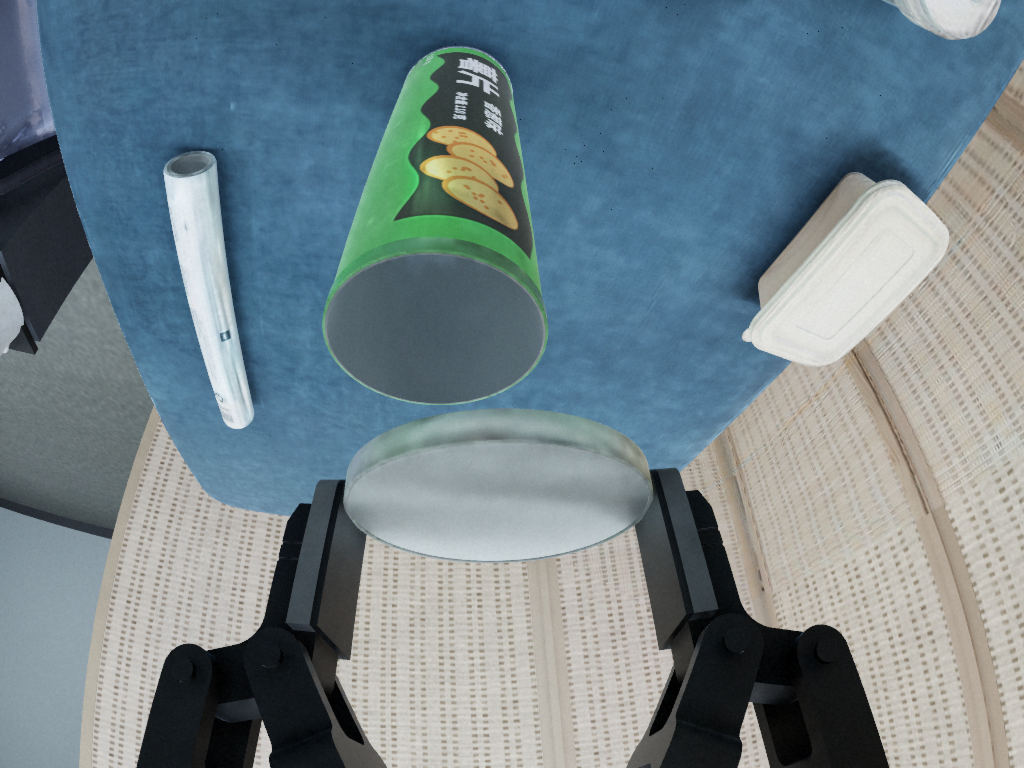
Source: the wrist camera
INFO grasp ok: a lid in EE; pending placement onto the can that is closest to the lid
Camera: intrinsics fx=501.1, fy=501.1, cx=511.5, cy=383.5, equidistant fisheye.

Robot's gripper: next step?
Shift the lid 16.9 mm left and 4.7 mm away from the camera. Then guide it straight on.
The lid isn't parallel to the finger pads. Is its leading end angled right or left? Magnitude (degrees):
Left, 0.1°
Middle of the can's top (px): (434, 340)
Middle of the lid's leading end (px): (498, 492)
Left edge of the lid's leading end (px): (349, 488)
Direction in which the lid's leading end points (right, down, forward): [-0.04, -0.80, 0.60]
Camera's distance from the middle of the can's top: 14.9 cm
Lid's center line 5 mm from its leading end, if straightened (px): (499, 512)
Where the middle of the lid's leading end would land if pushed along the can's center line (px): (492, 330)
